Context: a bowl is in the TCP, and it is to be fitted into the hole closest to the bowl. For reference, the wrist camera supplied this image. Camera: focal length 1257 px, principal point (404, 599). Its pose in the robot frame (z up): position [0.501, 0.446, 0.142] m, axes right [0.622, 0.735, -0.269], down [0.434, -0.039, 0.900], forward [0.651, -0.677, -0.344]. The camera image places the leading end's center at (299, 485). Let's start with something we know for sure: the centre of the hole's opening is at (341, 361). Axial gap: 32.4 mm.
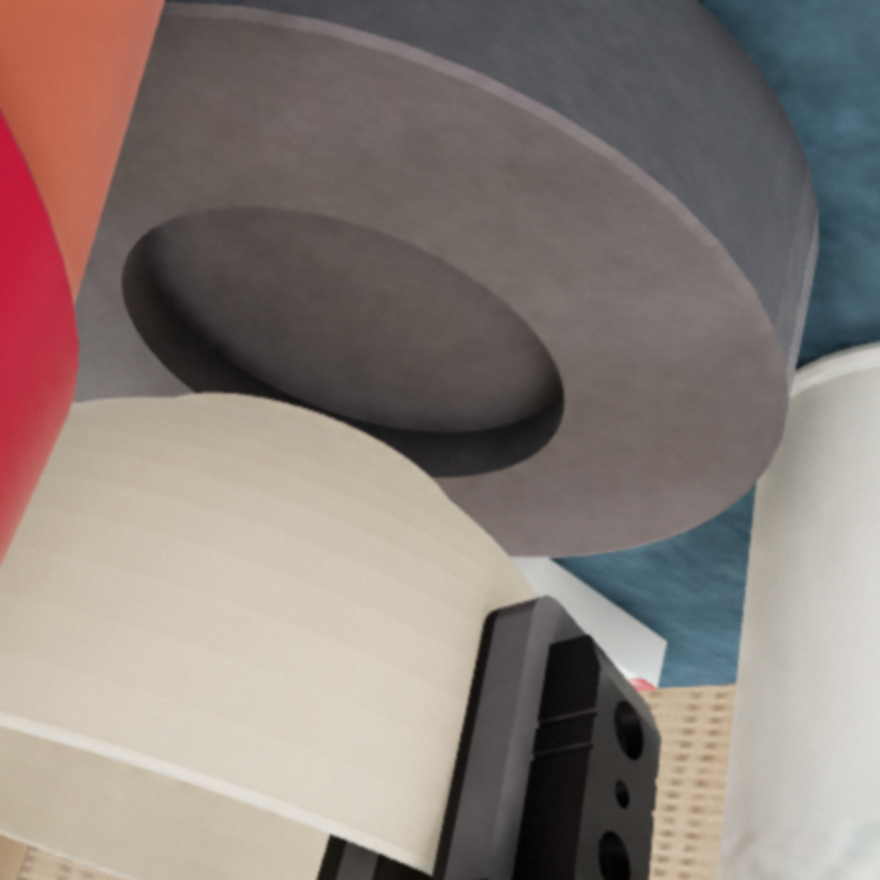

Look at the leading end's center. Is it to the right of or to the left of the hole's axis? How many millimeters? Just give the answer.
right, 0.2 mm
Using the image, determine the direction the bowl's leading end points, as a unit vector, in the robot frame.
[0.02, 0.00, -1.00]
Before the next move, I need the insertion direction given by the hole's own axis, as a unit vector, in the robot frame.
[0.00, 0.00, -1.00]
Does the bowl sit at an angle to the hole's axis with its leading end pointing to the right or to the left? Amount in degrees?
right, 0.8°
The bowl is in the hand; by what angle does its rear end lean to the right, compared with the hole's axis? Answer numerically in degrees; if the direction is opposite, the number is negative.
-0.8
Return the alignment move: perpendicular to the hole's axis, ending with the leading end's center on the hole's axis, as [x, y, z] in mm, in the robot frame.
[10.1, -13.5, 0.0]
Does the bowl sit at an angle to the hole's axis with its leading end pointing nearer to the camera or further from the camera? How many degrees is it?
further, 0.5°
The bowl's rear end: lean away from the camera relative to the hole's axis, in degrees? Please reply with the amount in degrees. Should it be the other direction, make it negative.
-0.5
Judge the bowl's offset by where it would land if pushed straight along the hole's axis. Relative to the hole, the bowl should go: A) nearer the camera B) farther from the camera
B
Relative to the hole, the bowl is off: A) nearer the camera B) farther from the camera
A
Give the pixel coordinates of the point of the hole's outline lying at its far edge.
(309, 453)
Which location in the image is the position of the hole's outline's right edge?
(552, 438)
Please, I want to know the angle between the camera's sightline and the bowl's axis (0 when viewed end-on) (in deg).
66.0°
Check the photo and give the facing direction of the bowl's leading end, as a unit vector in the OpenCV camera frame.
[0.28, -0.89, 0.35]
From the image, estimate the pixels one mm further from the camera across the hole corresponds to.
2.8
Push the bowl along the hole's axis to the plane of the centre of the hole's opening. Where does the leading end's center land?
(358, 313)
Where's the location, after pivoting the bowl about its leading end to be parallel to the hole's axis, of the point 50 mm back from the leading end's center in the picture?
(194, 793)
